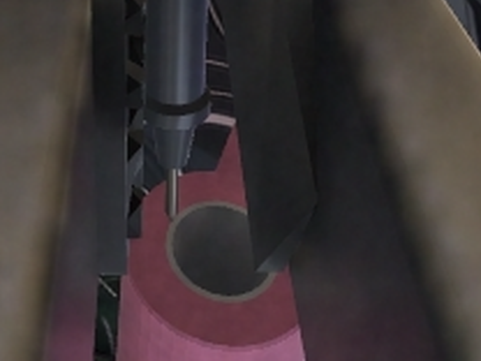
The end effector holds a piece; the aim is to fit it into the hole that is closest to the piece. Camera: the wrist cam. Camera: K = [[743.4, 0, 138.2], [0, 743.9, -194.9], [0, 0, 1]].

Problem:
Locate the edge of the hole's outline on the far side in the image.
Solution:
[224, 206]
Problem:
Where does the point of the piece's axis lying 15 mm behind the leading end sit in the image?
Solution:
[173, 126]
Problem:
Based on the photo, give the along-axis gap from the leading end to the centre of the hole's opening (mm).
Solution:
13.3
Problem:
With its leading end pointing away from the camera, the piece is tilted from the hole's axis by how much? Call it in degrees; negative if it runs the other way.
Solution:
-7
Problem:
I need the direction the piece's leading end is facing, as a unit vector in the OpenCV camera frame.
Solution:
[-0.01, 0.98, 0.21]
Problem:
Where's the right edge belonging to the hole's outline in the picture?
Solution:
[272, 257]
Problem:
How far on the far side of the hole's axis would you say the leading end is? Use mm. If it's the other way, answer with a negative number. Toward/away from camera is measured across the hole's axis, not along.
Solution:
-9.0
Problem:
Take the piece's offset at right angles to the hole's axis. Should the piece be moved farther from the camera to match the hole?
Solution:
Yes
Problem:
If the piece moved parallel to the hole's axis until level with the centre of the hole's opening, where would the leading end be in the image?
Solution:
[164, 292]
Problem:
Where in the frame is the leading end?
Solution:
[171, 223]
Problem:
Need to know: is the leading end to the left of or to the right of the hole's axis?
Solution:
Left
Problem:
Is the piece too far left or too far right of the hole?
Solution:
left
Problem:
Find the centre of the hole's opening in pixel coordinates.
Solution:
[221, 248]
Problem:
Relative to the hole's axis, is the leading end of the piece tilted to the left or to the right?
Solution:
Right
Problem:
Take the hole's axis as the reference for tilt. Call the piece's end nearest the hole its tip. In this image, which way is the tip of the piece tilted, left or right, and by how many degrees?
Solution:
Right, 4 degrees
